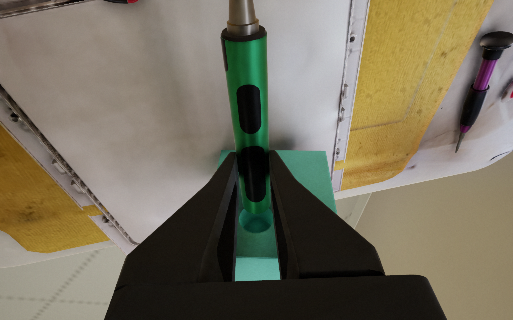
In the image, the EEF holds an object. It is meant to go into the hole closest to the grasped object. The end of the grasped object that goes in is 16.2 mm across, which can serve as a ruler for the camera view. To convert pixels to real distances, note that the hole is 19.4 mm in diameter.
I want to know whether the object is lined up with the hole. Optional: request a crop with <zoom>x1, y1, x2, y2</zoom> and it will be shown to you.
<zoom>200, 110, 330, 240</zoom>
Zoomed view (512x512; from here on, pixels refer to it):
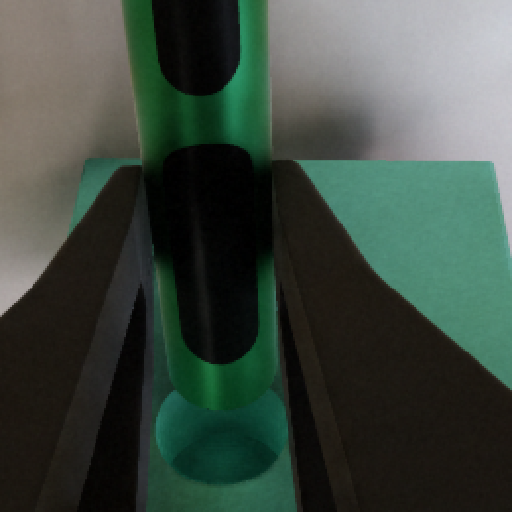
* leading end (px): (223, 368)
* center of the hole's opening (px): (221, 426)
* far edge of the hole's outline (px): (217, 372)
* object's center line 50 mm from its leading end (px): (202, 102)
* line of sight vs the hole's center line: 35°
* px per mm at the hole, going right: 6.9
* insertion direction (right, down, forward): [0.04, 0.73, 0.68]
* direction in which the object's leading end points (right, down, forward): [0.05, 0.73, 0.68]
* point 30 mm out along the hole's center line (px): (211, 286)
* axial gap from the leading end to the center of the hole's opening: 2.4 mm
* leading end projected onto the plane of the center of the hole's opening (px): (223, 378)
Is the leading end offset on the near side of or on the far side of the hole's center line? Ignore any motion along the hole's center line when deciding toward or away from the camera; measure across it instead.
far side
